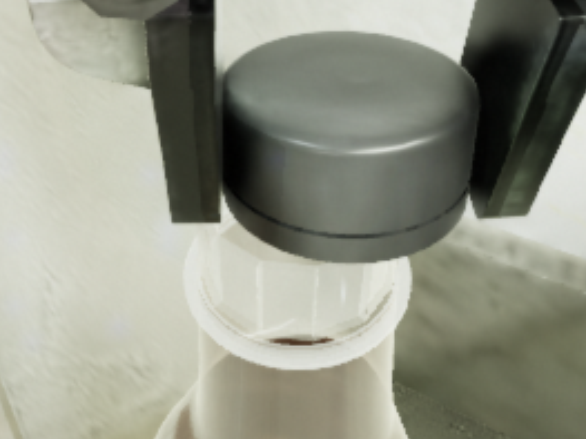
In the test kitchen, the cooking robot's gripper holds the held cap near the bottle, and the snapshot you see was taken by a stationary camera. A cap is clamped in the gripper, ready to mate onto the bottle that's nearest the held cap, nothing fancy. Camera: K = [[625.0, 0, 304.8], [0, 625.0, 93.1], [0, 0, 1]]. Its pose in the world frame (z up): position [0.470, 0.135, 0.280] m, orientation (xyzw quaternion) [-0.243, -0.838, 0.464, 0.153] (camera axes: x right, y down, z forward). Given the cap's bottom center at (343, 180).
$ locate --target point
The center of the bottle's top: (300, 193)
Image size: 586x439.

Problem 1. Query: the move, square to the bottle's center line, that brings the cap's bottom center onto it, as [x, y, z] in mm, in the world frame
[5.4, -4.2, 0.0]
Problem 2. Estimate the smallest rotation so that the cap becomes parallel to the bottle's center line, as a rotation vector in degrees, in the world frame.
[-5, 3, 0]
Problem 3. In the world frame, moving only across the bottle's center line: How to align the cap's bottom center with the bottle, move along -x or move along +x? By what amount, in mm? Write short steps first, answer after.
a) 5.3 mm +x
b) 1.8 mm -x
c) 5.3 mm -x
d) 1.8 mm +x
Move right ≈ -6.8 mm, along [-0.80, 0.60, 0.00]
Move farther from the camera ≈ 0.2 mm, along [-0.60, -0.80, 0.00]
x: -6.8 × -0.8 + 0.2 × -0.6 = 5.3 mm
Answer: a
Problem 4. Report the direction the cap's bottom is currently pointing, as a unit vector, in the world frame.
[0.05, 0.08, -1.00]
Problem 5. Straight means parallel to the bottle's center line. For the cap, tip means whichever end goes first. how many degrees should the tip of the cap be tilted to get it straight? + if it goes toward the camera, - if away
-5°
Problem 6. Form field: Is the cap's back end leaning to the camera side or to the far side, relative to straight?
The back end leans 5° to the far side.
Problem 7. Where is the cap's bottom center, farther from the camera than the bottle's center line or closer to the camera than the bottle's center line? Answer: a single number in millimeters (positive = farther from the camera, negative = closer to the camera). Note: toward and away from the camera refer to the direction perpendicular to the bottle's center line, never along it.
-0.2
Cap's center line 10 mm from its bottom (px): (347, 124)
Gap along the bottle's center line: 3.3 mm
